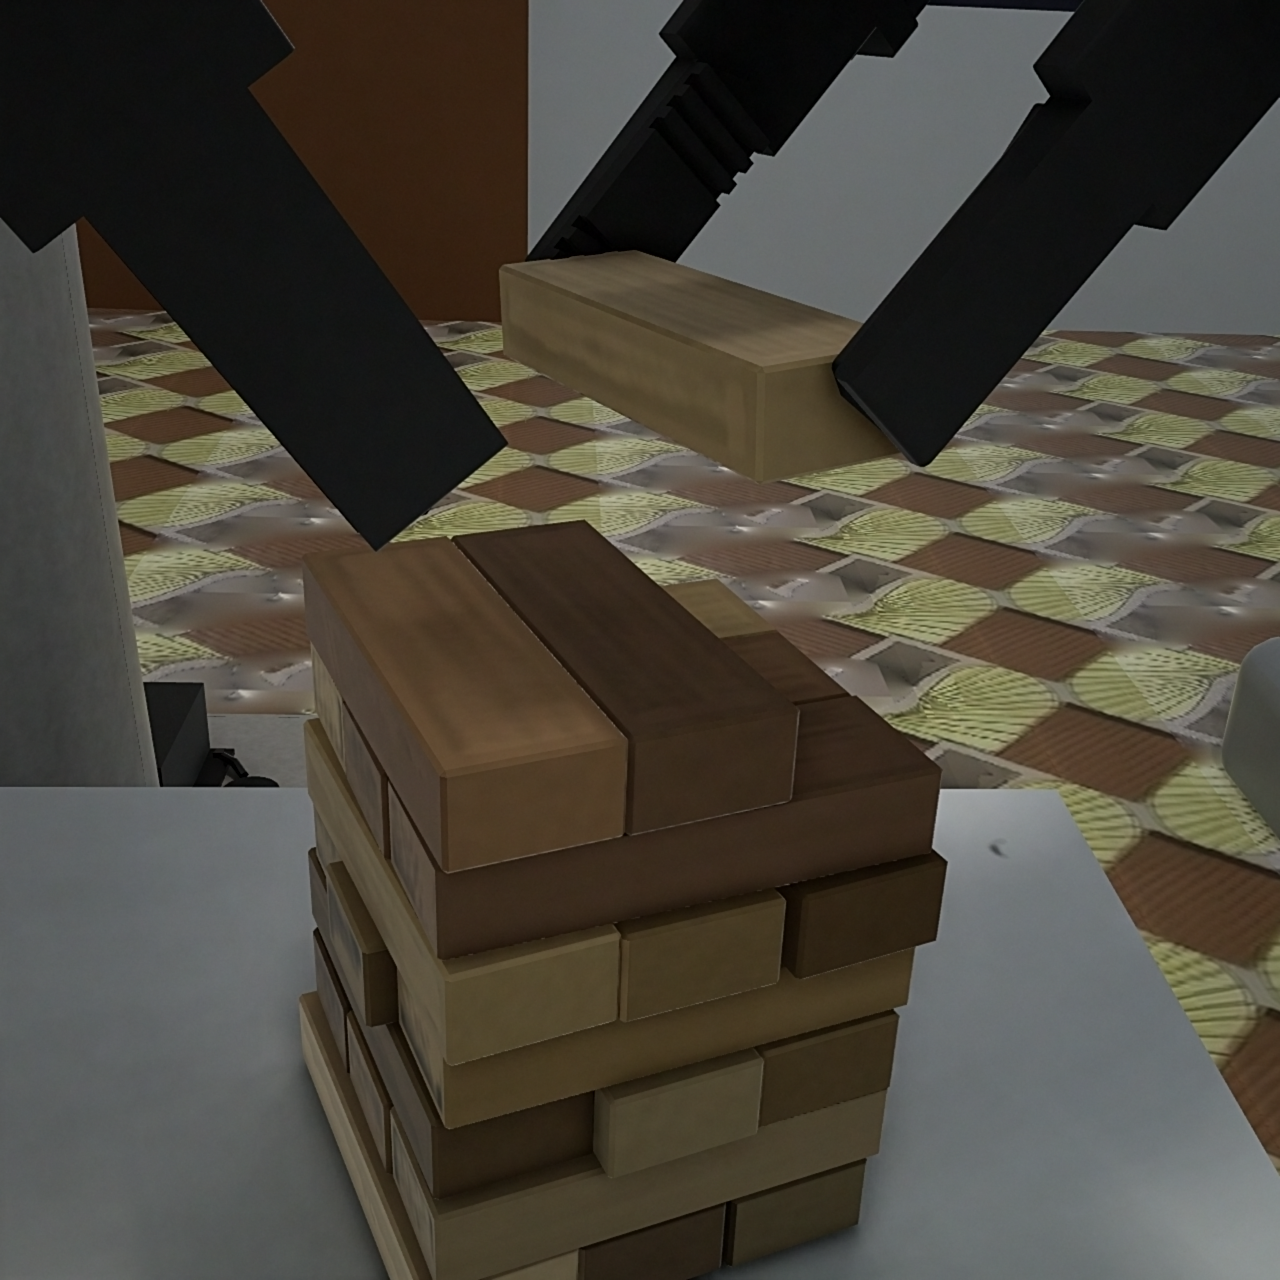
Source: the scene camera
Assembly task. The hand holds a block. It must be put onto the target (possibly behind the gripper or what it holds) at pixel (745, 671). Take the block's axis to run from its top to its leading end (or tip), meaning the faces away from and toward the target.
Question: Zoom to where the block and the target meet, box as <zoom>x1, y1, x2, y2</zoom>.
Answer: <zoom>310, 260, 1020, 970</zoom>
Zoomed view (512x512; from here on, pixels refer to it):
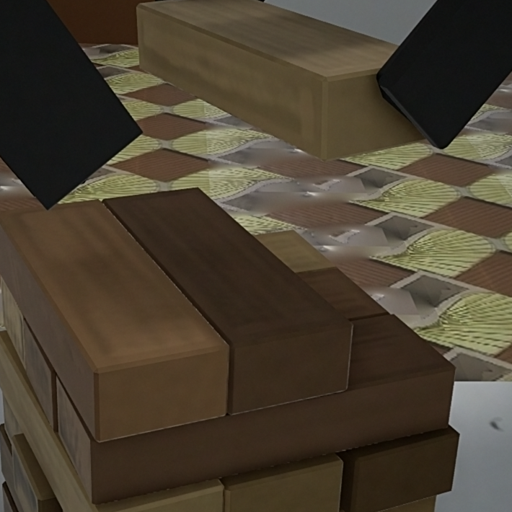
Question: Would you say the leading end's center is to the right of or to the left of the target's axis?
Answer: Left
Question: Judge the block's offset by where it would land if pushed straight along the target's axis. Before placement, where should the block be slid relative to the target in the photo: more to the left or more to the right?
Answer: It should be slid more to the right.
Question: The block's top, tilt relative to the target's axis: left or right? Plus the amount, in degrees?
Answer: Left, 2.8°
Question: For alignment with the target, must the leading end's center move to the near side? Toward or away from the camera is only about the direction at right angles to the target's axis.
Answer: No
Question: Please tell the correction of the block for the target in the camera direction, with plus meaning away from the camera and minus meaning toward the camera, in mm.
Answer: +2.7 mm
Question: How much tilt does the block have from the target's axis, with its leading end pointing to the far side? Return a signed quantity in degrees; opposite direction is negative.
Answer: 0.0
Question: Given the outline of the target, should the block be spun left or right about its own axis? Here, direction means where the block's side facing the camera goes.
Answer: Left
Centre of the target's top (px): (313, 297)
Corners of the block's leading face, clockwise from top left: (138, 69), (234, 55), (438, 139), (323, 163)
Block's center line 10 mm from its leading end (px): (271, 45)
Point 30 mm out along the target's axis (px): (324, 151)
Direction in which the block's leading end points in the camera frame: [0.01, 0.91, 0.42]
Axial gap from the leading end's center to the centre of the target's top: 39.8 mm
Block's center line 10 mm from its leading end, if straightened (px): (274, 45)
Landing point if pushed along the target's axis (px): (262, 300)
